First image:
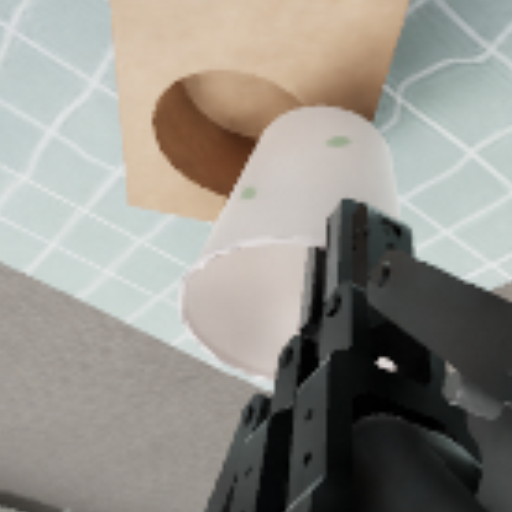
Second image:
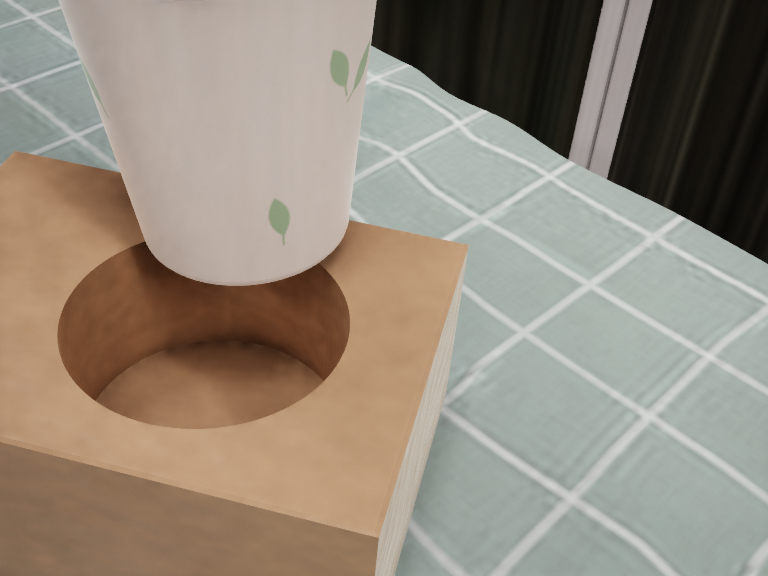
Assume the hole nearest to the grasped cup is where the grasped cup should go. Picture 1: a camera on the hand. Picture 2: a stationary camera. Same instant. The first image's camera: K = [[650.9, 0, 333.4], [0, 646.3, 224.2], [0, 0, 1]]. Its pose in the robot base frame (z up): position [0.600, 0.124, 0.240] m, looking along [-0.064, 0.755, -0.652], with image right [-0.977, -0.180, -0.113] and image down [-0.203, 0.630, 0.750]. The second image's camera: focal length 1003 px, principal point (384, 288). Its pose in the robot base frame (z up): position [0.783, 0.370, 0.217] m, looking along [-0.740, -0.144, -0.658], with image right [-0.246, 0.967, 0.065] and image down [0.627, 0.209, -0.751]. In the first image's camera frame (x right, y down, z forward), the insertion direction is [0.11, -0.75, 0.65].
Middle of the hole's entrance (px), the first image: (238, 141)
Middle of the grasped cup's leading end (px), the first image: (324, 159)
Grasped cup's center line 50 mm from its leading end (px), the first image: (309, 255)
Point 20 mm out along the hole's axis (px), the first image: (226, 178)
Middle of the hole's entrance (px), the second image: (206, 319)
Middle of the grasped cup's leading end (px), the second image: (247, 226)
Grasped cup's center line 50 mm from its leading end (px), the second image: (228, 44)
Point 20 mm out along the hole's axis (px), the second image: (201, 251)
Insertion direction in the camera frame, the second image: [-0.06, 0.75, 0.66]
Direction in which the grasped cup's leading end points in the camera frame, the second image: [0.00, 0.77, 0.64]
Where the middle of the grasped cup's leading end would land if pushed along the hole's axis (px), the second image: (247, 231)
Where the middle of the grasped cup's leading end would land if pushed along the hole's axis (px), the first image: (325, 155)

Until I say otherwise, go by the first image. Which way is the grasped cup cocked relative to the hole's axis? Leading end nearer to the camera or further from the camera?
Further

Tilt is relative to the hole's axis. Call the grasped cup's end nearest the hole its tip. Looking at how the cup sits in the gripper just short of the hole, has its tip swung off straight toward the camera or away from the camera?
Its tip has swung 4° away from the camera.

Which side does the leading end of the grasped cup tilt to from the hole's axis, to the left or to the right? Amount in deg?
0°

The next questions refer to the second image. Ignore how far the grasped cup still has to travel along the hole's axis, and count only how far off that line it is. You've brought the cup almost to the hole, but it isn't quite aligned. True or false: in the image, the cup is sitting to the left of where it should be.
False

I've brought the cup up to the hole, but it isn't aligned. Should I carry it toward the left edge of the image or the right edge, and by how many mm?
The left edge, 10.9 mm
